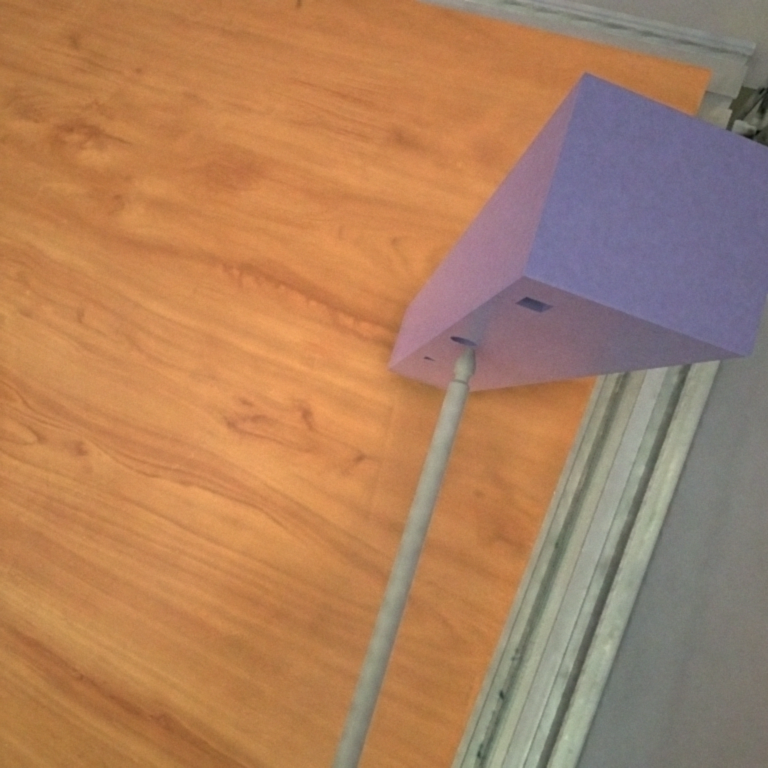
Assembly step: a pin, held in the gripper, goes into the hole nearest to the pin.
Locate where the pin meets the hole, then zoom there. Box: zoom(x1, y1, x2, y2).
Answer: zoom(410, 320, 530, 440)
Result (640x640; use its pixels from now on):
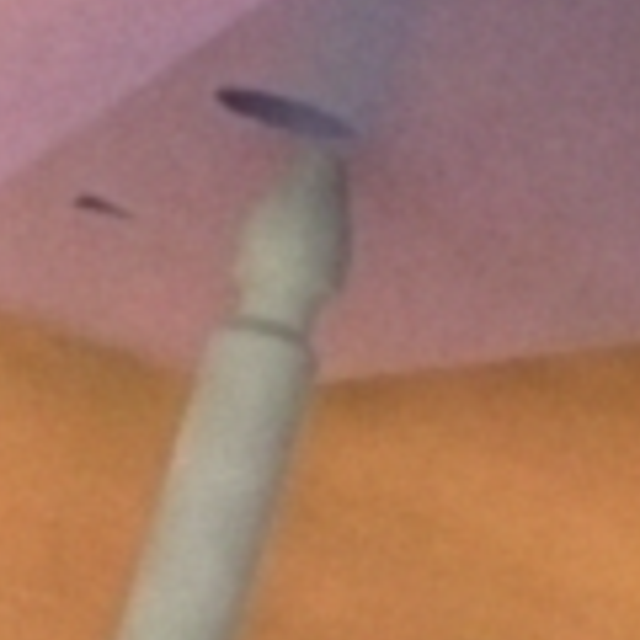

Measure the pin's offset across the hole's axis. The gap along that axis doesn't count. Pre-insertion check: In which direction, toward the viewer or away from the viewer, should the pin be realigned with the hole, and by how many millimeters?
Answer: Toward the viewer, 5.9 mm

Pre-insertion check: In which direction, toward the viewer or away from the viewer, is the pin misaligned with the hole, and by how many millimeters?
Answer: Away from the viewer, 5.9 mm

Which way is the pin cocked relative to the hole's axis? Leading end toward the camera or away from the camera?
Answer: away

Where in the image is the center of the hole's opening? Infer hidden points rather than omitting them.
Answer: (284, 114)

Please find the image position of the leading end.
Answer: (324, 153)

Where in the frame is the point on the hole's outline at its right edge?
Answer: (355, 134)

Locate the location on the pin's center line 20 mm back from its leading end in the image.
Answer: (220, 498)

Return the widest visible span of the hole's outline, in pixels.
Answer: 146 px

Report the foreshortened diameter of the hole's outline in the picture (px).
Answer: 32 px

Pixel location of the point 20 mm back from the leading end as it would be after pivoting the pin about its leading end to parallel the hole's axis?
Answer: (216, 504)
